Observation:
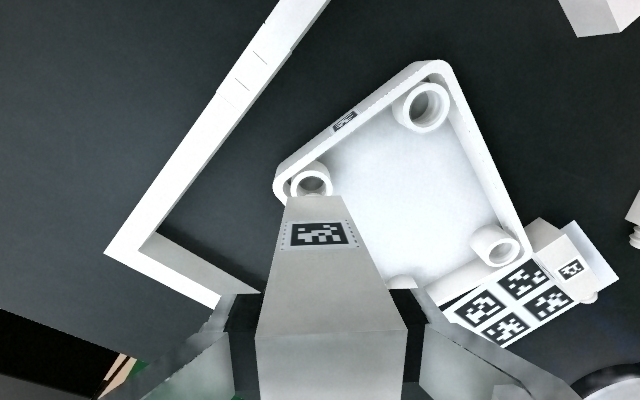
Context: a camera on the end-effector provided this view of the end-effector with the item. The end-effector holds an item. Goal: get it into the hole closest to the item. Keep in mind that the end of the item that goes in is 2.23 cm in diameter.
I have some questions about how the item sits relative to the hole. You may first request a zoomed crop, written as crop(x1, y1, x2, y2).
crop(230, 120, 420, 310)
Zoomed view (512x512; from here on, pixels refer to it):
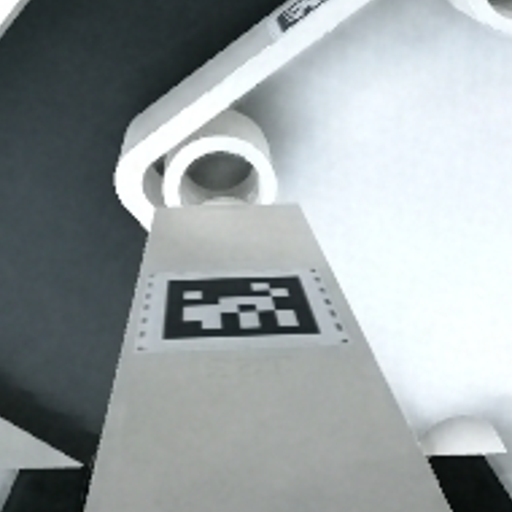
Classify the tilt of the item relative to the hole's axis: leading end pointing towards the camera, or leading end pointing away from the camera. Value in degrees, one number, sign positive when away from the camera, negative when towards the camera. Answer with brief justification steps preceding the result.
If it were straight, the item would be seen about 28° from end-on
It's seen about 18° from end-on
Its back end leans 28 - 18 = 10° towards the camera, so its leading end points away from the camera
Answer: +10
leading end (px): [224, 234]
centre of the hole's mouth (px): [221, 190]
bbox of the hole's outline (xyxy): [179, 151, 262, 228]
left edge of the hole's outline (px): [178, 194]
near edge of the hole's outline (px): [217, 151]
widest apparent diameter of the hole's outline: 84 px
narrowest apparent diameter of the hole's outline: 77 px
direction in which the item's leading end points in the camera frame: [-0.06, -0.28, 0.96]
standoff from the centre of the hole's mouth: 30.4 mm
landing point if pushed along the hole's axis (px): [220, 185]
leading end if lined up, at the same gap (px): [224, 241]
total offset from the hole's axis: 1.8 mm
